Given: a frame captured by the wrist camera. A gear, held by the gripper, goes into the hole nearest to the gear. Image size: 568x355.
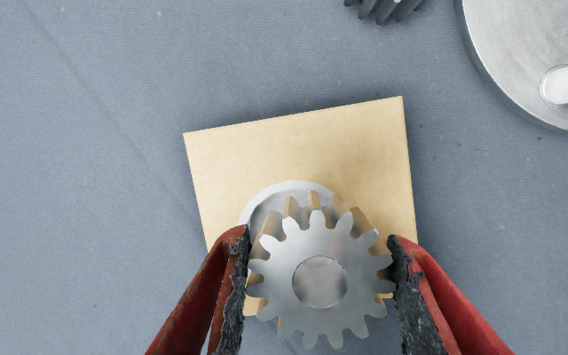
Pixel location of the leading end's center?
[315, 248]
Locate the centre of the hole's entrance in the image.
[296, 240]
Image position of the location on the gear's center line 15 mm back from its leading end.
[317, 266]
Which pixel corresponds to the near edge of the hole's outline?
[293, 188]
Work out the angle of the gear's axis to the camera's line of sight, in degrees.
22
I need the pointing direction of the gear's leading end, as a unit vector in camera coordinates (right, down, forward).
[0.05, -0.15, 0.99]
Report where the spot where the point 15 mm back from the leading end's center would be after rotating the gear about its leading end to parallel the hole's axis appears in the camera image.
[317, 266]
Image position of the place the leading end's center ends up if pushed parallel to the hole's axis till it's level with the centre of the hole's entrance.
[312, 231]
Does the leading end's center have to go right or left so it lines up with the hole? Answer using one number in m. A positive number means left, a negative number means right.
0.0071
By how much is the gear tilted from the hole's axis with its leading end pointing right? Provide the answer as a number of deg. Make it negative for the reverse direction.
0
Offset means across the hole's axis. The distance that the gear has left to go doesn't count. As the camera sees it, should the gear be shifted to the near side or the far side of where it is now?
the far side
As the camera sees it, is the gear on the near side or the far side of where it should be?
the near side
